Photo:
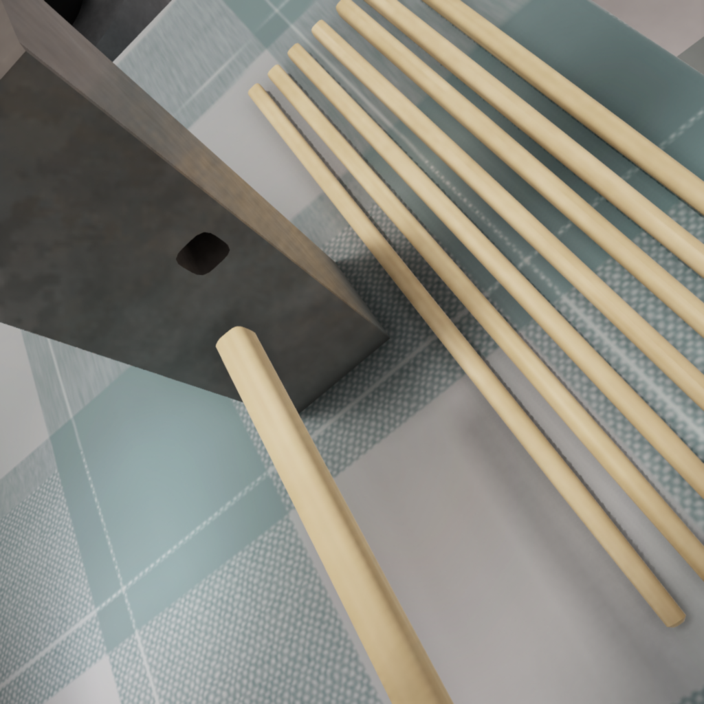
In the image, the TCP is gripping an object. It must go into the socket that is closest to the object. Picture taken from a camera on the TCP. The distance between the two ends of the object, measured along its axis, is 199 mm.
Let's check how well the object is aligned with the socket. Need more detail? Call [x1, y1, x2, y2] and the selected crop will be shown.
[90, 200, 420, 530]
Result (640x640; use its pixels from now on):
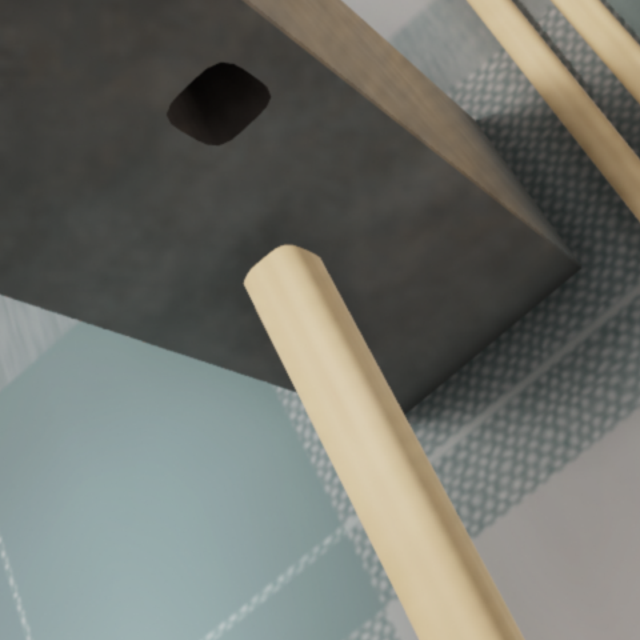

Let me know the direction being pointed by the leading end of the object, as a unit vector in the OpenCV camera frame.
[-0.48, -0.76, 0.44]

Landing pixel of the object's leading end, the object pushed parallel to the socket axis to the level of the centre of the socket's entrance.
(205, 127)

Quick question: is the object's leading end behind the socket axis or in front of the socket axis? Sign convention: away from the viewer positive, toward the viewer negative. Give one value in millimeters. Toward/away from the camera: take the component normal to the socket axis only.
2

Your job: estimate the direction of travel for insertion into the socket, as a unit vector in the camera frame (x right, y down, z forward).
[-0.49, -0.72, 0.49]

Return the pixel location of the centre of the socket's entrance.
(220, 105)

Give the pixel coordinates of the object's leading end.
(280, 267)

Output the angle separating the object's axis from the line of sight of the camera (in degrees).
57°

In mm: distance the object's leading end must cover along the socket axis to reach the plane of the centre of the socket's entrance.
18 mm

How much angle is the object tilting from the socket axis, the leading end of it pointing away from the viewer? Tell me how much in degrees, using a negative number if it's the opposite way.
-4

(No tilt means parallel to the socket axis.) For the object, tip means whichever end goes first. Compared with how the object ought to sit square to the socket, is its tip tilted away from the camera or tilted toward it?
Toward it
